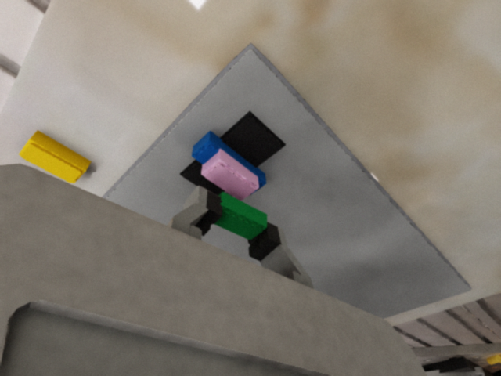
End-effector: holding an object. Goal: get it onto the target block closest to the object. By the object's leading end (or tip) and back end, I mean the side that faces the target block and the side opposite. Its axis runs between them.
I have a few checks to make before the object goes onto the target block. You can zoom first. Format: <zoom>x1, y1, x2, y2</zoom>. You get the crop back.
<zoom>170, 130, 290, 250</zoom>
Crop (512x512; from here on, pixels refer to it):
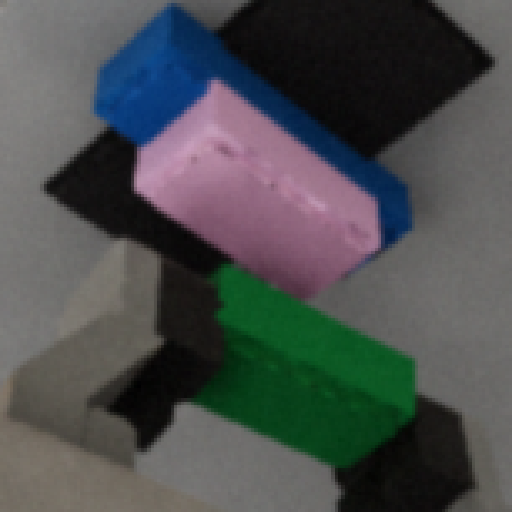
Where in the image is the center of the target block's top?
(261, 229)
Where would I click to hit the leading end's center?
(290, 342)
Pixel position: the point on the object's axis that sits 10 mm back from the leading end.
(284, 400)
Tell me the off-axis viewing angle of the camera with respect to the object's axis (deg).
51°
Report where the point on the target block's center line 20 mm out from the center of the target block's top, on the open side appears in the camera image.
(260, 340)
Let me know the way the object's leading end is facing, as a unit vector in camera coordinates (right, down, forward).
[0.05, -0.73, 0.69]
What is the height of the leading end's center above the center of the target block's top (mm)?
9 mm
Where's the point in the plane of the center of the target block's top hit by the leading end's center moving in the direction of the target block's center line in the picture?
(290, 297)
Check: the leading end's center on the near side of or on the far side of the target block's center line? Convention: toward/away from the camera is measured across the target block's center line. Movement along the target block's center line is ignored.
Far side
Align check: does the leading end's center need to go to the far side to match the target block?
No
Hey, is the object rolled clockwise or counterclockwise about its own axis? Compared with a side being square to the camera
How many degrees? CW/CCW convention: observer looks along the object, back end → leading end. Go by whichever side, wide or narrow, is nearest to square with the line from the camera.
Clockwise, 31°
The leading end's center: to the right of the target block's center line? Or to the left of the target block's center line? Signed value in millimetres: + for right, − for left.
4
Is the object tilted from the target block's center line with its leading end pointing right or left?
Right
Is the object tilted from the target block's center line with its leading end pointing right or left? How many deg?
Right, 5°
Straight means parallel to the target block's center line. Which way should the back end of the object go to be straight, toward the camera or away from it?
Toward the camera, by 2°.
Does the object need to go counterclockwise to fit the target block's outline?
No
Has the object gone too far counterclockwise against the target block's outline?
Yes
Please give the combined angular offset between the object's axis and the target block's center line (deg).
6°
